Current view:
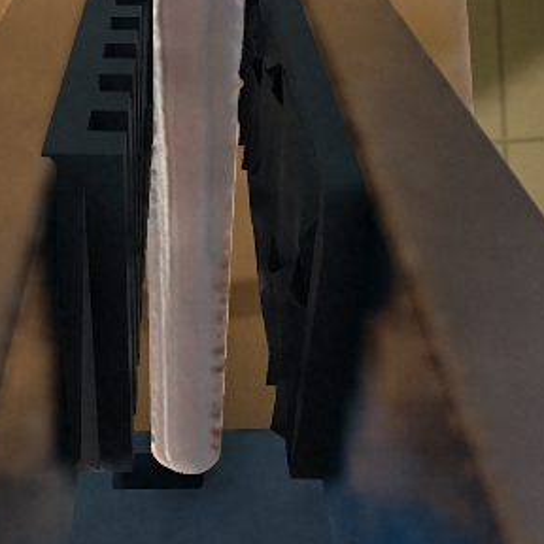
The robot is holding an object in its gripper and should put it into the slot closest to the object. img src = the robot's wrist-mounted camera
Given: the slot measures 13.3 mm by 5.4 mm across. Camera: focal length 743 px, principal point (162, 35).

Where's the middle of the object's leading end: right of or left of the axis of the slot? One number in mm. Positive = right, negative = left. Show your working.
Leading end at (183, 467), slot at (158, 470)
Gap along the axis ≈ 0.3 mm
Pushed straight in, it lands at (183, 469)
Its miss has a component of 25.0 px right
Scale that way ≈ 6.91 px/mm
Offset = 25.0 / 6.91 = 3.6 mm
Final answer: 3.6
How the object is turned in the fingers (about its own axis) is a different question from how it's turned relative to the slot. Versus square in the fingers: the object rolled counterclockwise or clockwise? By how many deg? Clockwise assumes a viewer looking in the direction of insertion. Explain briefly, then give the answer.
Across its leading end, its midline runs from (160, 463) to (206, 472)
Square in the fingers, that would run from (159, 467) to (206, 468)
So it's rolled about 10° clockwise
Final answer: clockwise, 10 deg
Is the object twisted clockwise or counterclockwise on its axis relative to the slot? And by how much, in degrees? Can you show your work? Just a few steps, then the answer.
Across its leading end, its midline runs from (160, 463) to (206, 472)
Matched to the slot, that would run from (159, 466) to (206, 469)
So it's rolled about 8° clockwise
Final answer: clockwise, 8 deg
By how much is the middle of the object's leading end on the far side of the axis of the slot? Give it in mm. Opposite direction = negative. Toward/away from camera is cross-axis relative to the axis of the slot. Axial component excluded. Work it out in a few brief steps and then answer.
Leading end at (183, 467), slot at (158, 470)
Gap along the axis ≈ 0.3 mm
Pushed straight in, it lands at (183, 469)
Its miss has a component of 5.2 px towards the camera
Scale that way ≈ 6.6 px/mm
Offset = 5.2 / 6.6 = 0.8 mm
Final answer: -0.8
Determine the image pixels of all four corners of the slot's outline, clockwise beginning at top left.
(115, 453), (203, 451), (203, 488), (110, 489)
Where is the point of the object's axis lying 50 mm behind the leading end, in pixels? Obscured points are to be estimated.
(188, 193)
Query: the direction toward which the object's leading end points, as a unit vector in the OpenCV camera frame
[0.00, 0.89, 0.45]
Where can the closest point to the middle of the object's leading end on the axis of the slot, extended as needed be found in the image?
(157, 469)
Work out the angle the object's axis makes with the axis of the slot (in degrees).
7 deg
